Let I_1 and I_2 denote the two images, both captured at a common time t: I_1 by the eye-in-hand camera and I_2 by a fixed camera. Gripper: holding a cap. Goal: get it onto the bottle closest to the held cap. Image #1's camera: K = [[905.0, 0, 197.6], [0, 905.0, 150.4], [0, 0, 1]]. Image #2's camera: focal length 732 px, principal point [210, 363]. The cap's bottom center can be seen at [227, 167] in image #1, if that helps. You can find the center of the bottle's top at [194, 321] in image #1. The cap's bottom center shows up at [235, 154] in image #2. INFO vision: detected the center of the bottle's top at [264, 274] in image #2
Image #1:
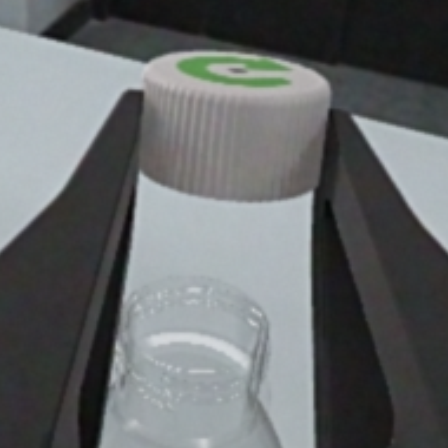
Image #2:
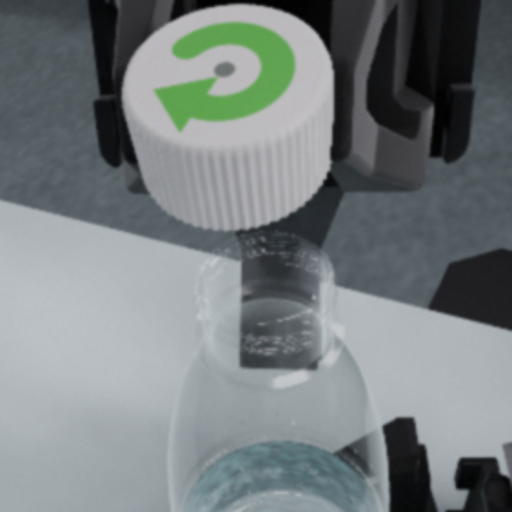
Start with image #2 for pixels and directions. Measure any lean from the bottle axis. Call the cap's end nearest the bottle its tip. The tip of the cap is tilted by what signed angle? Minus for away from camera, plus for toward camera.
-12.3°
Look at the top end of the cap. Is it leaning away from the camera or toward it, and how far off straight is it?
Toward the camera, 12.3 degrees
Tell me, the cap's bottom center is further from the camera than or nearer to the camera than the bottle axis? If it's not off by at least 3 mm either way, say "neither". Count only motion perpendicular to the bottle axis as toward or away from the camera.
Nearer
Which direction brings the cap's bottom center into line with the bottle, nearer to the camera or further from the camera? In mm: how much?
3.8 mm further
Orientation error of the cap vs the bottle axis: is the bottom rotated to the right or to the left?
Right
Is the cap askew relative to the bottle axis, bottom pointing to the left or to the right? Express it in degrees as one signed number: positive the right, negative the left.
1.7
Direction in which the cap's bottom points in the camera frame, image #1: [-0.09, 0.95, 0.31]
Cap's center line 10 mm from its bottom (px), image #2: [229, 107]
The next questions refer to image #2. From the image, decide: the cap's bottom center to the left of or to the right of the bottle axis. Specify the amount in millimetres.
3.4 mm left
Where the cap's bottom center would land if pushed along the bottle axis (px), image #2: [247, 289]
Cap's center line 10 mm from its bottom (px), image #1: [233, 111]
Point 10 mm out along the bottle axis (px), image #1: [199, 278]
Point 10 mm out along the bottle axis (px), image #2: [261, 235]
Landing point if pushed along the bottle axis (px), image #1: [210, 307]
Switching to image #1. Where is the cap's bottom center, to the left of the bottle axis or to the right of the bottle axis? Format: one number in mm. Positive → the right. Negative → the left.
2.6
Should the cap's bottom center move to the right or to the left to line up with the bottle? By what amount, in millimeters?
2.6 mm left
